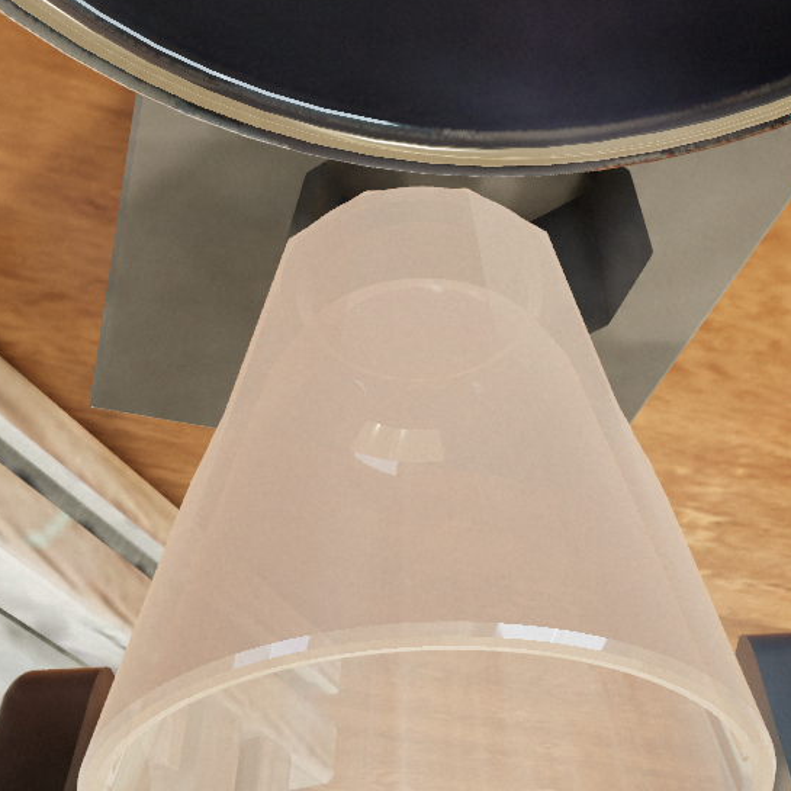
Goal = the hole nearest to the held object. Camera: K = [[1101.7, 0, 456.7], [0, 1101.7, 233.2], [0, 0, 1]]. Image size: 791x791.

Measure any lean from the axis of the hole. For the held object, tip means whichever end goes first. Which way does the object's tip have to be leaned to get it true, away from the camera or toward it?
Toward

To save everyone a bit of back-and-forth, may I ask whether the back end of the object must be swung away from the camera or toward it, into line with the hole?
Away

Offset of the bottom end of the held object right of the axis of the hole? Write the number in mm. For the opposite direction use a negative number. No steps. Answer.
-5.9

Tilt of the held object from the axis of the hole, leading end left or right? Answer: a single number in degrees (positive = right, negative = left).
-2

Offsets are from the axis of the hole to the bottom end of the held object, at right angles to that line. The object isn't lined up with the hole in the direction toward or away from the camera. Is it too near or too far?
Too near

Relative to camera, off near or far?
Near

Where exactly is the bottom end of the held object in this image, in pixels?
(420, 296)

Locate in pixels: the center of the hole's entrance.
(467, 254)

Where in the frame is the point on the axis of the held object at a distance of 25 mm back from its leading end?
(423, 464)

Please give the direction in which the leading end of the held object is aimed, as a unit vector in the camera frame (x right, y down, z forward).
[-0.04, -0.64, 0.77]

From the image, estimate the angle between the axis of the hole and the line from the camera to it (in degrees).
45

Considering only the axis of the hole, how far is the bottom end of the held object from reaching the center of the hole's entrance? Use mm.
11.2 mm

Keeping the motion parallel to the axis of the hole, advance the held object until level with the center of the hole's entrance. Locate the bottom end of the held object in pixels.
(421, 232)

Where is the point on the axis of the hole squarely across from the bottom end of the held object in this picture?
(469, 319)

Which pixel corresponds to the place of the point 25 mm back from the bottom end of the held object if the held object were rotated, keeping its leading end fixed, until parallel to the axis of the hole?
(417, 474)
